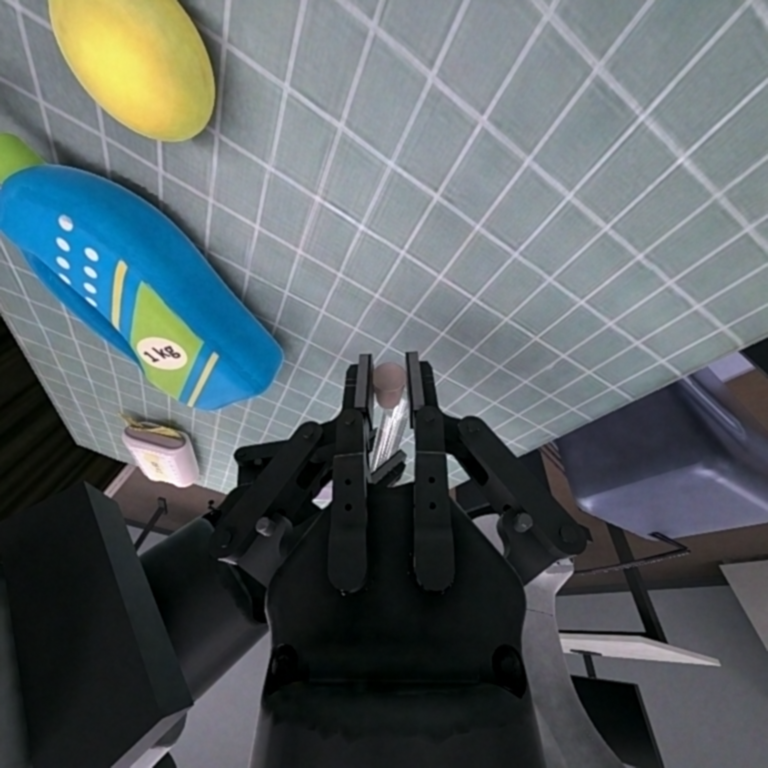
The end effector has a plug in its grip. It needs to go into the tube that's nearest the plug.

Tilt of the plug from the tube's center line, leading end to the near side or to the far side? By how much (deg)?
Far side, 12.9 degrees
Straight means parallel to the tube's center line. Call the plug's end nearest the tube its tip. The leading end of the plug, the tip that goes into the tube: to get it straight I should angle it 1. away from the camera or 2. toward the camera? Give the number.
2
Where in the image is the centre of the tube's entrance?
[396, 407]
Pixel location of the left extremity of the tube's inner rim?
[384, 404]
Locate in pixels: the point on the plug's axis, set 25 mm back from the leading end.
[389, 378]
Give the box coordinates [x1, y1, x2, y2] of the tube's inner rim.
[384, 397, 409, 418]
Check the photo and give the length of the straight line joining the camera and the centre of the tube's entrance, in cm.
19.0 cm
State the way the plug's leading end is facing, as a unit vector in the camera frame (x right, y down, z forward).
[0.00, 0.51, 0.86]
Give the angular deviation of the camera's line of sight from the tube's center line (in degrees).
38.7 degrees
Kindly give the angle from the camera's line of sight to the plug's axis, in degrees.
27.6 degrees
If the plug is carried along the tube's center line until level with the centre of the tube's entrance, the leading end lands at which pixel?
[387, 404]
